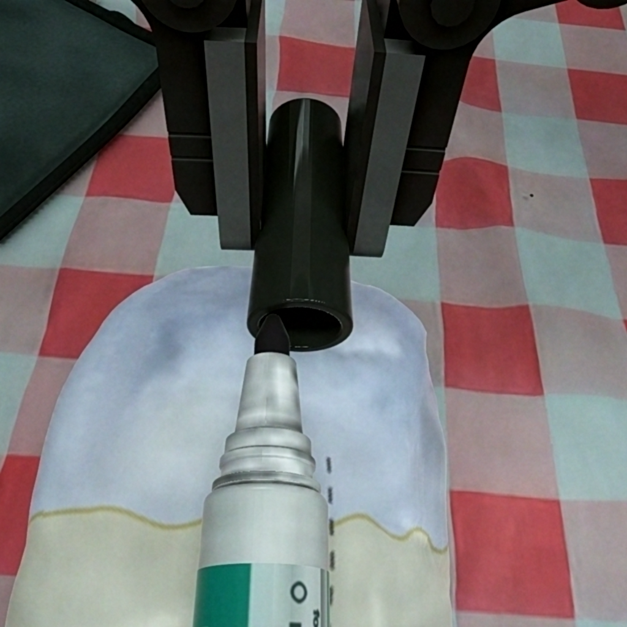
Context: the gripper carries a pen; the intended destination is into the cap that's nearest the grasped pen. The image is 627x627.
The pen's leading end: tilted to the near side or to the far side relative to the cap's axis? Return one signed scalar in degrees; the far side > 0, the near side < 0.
-0.6

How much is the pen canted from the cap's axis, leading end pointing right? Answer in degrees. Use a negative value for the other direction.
-0.7

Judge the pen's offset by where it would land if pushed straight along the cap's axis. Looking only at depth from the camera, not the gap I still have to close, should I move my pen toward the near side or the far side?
Toward the far side.

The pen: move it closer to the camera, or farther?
Farther
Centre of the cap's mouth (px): [299, 328]
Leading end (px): [273, 316]
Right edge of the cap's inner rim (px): [341, 330]
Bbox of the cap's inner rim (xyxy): [258, 307, 341, 347]
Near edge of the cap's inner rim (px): [301, 307]
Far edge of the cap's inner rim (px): [298, 347]
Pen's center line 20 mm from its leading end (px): [268, 448]

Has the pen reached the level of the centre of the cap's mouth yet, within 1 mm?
Yes
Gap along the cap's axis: 0 mm
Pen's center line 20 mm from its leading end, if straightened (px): [266, 447]
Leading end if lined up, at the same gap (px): [299, 329]
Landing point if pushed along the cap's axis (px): [273, 315]
